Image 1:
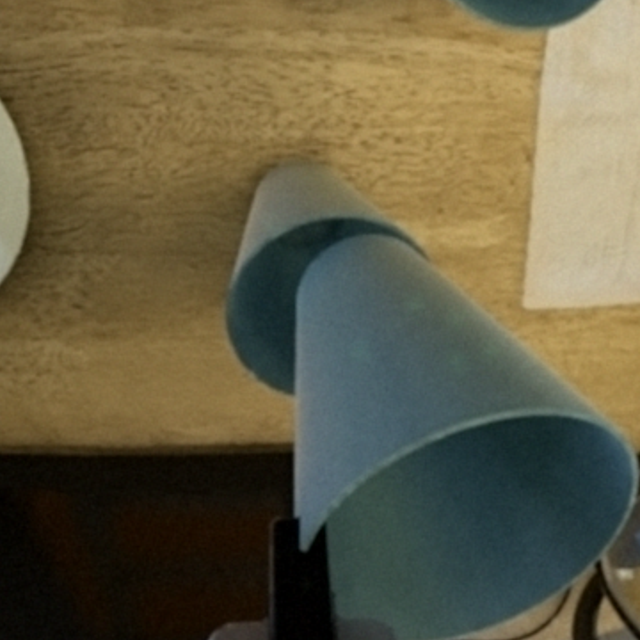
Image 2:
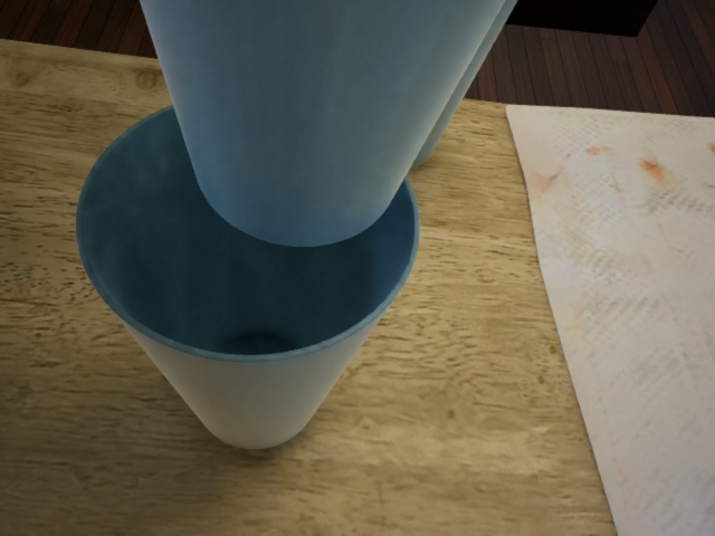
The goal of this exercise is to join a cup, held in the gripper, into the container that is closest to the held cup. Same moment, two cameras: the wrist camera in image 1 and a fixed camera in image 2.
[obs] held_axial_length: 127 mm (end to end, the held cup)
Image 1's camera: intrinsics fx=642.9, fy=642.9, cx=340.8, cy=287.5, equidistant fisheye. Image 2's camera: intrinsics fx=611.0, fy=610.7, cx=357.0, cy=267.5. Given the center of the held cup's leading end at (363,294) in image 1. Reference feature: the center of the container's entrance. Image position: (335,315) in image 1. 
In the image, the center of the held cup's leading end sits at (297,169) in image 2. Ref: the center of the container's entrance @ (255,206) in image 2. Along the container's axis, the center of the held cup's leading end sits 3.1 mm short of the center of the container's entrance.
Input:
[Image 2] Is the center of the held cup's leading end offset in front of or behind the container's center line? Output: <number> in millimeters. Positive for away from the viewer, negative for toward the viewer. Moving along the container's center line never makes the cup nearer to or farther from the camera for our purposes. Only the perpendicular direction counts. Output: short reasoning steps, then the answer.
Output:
Image 2: leading end at (297,169), container at (255,206)
Image 1: leading end at (363,294), container at (335,315)
Let g be the gap along the axis, d the offset away from image 2's camera, and s the offset to the right in image 2
s ≈ 10.9 mm
In image 2 it looks 9.7 mm out along the axis: 0.62 g + 0.78 d - 0.04 s = 9.7
In image 1 it looks -4.7 mm out along the axis: 0.54 g - 0.82 d + 0.21 s = -4.7
Solving: g = 3.1 mm, d = 10.5 mm
Final answer: 10.5
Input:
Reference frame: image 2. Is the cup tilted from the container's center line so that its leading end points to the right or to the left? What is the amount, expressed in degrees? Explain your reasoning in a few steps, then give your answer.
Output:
Leading end at (297,169)
30 mm back along its center line: (307,81)
If it were straight, that would be at (304,80)
The difference has a component of 3.2 px to the right
At about 4.41 px/mm, that's 3.2 / 4.41 = 0.7 mm
Its rear end leans asin(0.7 / 30) = 1° that way, so its leading end points to the left
Final answer: 1° left
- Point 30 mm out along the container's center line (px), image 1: (348,358)
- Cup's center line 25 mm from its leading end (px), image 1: (378,328)
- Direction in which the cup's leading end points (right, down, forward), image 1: [-0.19, -0.48, 0.86]
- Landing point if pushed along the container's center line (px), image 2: (297,177)
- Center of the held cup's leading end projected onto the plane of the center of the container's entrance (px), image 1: (362,290)
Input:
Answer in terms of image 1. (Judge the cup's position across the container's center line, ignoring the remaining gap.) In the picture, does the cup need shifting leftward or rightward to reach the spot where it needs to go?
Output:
It needs shifting leftward.
